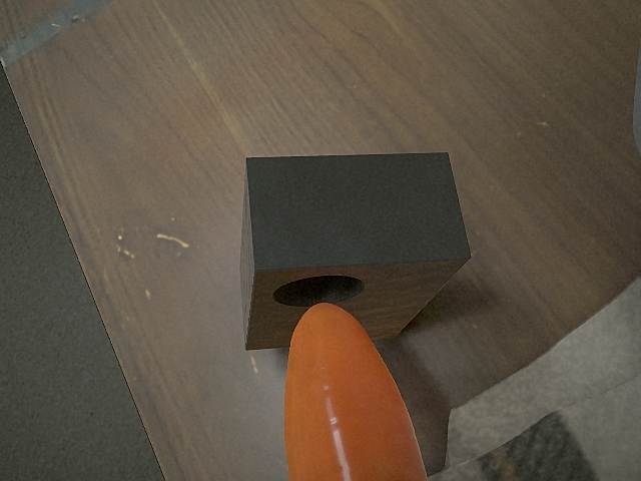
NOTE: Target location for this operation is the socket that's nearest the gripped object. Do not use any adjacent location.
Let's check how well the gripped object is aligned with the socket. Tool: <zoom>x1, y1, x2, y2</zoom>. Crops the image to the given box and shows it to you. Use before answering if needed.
<zoom>130, 141, 470, 481</zoom>
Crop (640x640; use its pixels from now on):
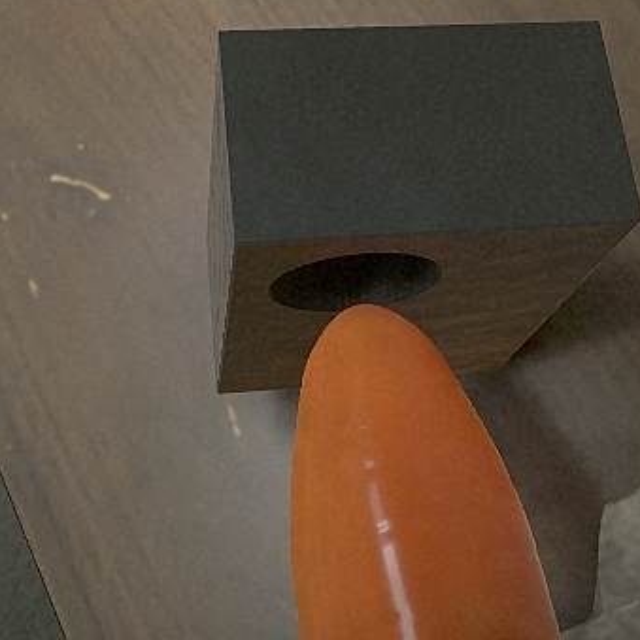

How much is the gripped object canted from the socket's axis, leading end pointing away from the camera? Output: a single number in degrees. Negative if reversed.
0

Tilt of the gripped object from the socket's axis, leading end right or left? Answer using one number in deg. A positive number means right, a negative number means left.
-5

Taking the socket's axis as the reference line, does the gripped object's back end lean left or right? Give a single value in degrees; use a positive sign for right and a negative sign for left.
5

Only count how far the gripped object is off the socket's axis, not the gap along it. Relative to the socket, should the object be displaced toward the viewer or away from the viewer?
Away from the viewer

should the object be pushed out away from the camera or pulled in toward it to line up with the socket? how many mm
pushed out away from the camera, 4.8 mm
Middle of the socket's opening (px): [355, 283]
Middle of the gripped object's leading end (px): [357, 306]
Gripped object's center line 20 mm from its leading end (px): [382, 422]
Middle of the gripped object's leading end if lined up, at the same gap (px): [359, 314]
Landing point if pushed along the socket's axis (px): [353, 275]
